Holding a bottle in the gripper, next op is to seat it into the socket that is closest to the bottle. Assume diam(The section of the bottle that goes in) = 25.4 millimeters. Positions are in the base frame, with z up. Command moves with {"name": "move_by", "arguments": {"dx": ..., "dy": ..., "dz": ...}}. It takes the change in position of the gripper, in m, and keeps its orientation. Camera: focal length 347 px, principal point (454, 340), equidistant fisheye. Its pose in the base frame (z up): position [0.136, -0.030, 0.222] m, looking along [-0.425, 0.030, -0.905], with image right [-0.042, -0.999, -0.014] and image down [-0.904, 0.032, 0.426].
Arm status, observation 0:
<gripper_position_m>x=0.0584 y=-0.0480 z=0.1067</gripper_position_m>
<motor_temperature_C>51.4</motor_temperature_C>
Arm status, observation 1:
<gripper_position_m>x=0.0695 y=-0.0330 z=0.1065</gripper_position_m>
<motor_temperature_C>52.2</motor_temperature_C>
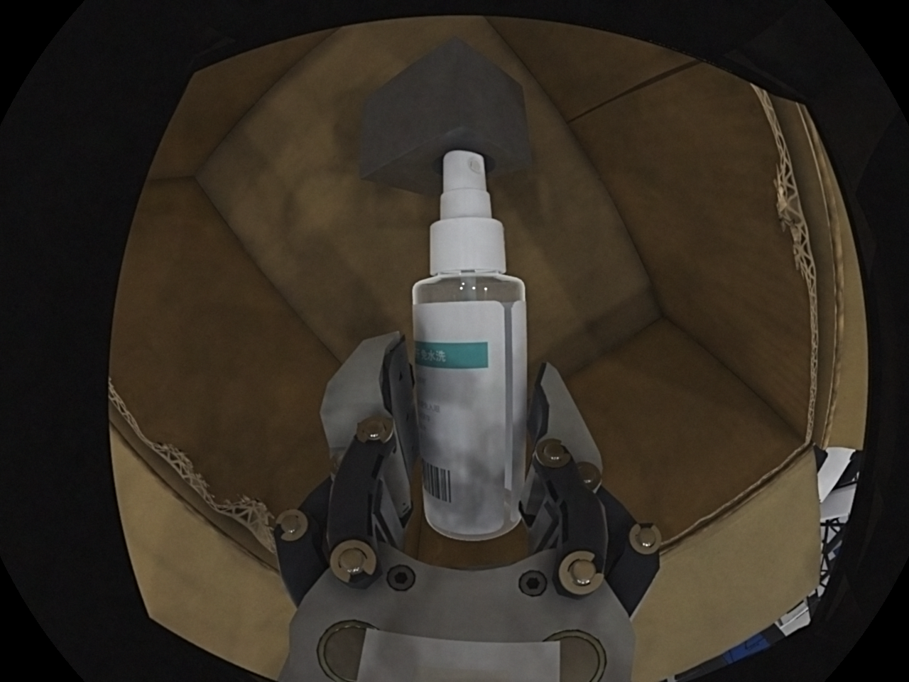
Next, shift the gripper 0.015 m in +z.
{"name": "move_by", "arguments": {"dx": 0.0000, "dy": 0.0000, "dz": 0.0150}}
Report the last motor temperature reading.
52.2 C
